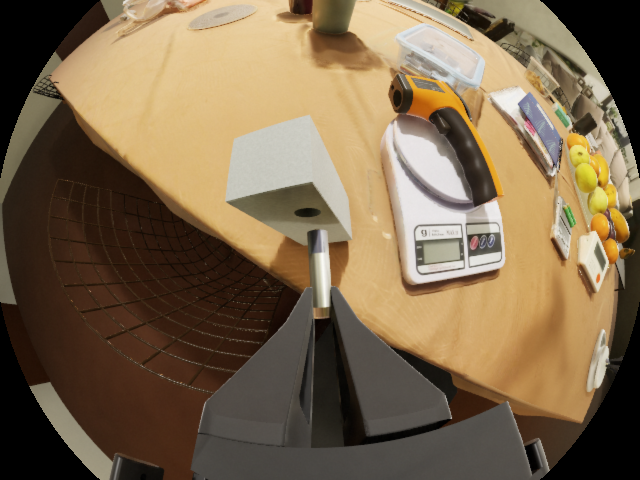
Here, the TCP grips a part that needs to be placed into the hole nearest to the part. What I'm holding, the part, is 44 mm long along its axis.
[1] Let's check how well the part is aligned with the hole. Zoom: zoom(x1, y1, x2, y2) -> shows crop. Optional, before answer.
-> zoom(240, 180, 390, 330)
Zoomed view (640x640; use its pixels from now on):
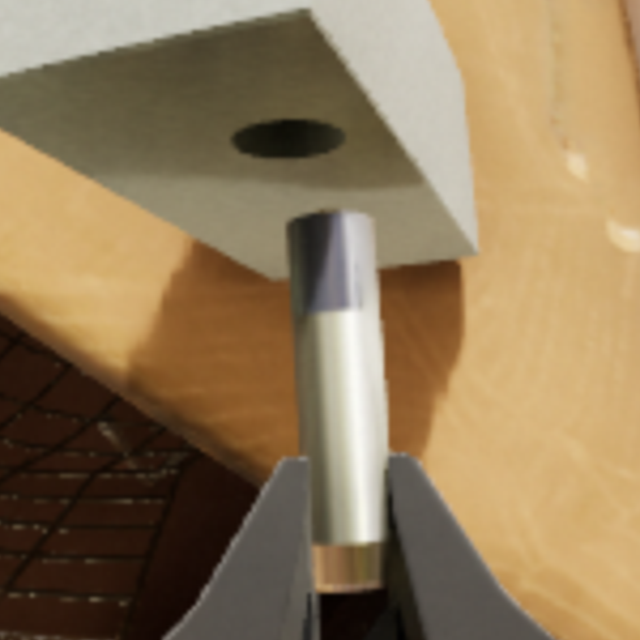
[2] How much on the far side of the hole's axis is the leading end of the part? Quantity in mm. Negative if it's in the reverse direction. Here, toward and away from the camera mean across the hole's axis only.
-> -2.1
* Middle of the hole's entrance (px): (288, 139)
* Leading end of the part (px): (328, 211)
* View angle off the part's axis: 76 degrees
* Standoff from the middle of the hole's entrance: 10.1 mm
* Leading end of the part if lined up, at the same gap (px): (291, 217)
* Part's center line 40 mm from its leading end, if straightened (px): (346, 552)
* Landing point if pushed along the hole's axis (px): (324, 132)
